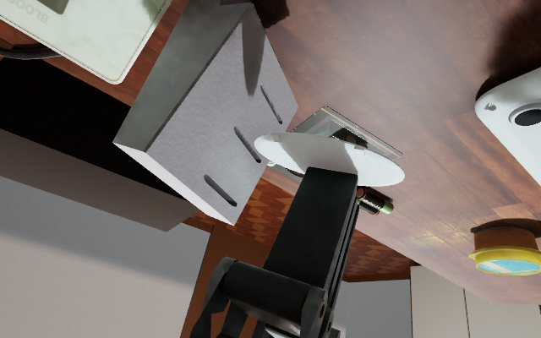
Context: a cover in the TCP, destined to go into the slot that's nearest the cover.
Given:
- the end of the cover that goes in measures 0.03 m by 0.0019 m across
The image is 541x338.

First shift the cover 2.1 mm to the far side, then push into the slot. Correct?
Not yet. Tilt the cover's back end 8° to the near side, pivoting on its leading end. Then make that move, and guide it straight in.
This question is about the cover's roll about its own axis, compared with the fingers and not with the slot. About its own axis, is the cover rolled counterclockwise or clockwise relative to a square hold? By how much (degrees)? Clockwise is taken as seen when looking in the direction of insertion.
9° counterclockwise
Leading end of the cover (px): [255, 147]
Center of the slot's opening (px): [248, 146]
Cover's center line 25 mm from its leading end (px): [302, 156]
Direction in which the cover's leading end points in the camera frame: [-0.89, -0.20, 0.41]
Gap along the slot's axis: 6.2 mm
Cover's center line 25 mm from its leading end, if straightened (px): [299, 156]
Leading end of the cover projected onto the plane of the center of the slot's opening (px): [246, 145]
